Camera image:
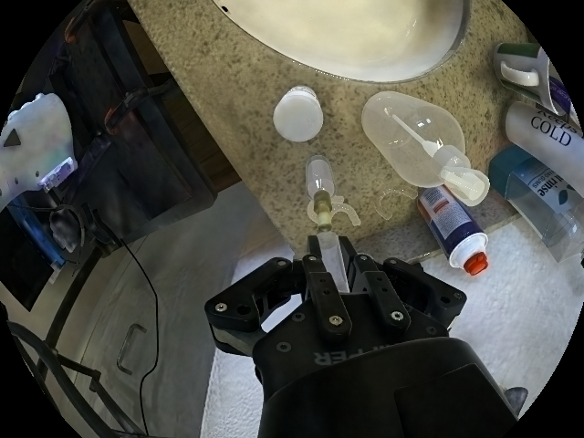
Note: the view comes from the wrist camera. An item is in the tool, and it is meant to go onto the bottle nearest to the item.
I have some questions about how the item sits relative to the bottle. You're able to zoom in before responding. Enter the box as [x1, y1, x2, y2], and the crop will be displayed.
[290, 210, 390, 310]
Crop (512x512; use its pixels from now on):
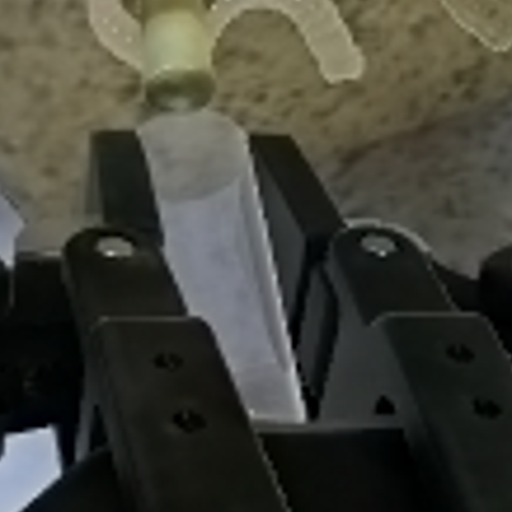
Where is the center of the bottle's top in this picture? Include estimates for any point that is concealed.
(179, 94)
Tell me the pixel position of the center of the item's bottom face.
(184, 157)
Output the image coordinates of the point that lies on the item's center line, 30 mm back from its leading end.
(208, 303)
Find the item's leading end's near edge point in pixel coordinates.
(180, 108)
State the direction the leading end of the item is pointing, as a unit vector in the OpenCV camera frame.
[0.00, -0.61, 0.79]
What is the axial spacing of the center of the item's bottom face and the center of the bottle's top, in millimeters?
13.3 mm
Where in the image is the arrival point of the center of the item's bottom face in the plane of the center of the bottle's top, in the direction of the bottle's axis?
(179, 102)
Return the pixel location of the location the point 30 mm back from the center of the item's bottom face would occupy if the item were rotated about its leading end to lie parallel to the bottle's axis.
(195, 306)
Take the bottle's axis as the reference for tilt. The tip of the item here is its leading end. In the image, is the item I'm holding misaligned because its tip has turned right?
No
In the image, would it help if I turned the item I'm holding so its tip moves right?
Yes
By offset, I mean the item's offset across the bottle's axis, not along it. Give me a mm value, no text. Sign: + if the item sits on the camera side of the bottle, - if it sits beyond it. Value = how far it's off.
-1.9
